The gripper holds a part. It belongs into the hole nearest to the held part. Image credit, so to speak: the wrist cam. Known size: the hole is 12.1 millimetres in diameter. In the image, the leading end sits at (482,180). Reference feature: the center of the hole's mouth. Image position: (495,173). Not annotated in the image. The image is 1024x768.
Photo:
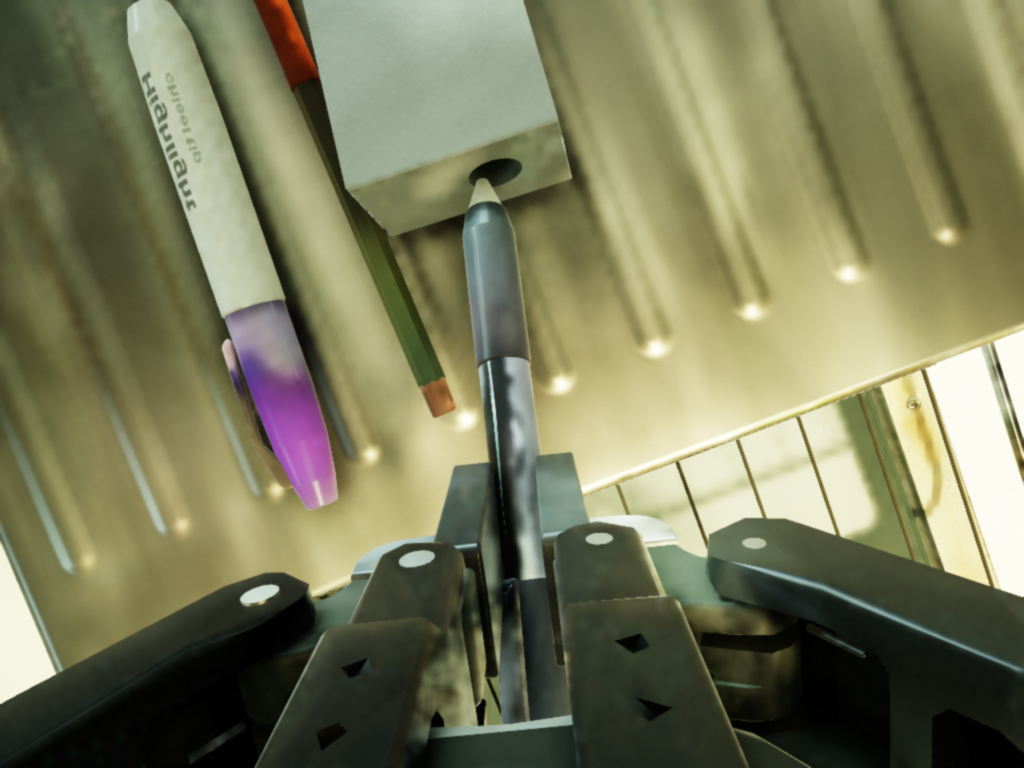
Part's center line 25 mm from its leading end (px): (494,282)
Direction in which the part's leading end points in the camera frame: [-0.11, -0.93, 0.34]
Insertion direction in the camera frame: [-0.25, -0.95, 0.20]
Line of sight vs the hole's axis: 63 degrees

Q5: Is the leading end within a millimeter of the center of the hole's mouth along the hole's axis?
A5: Yes
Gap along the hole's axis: 0.6 mm
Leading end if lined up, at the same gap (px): (496,175)
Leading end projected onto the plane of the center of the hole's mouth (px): (481,178)
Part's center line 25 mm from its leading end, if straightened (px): (510,285)

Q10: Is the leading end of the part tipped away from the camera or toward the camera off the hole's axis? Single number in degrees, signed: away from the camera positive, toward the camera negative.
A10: 9

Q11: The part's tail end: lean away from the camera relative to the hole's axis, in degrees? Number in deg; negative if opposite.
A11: -9

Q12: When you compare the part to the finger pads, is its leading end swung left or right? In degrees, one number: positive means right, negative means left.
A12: -1

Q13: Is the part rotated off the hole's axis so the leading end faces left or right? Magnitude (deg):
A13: Right, 7 degrees

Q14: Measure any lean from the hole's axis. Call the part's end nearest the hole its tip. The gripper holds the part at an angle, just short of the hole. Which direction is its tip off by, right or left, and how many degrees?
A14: Right, 7 degrees
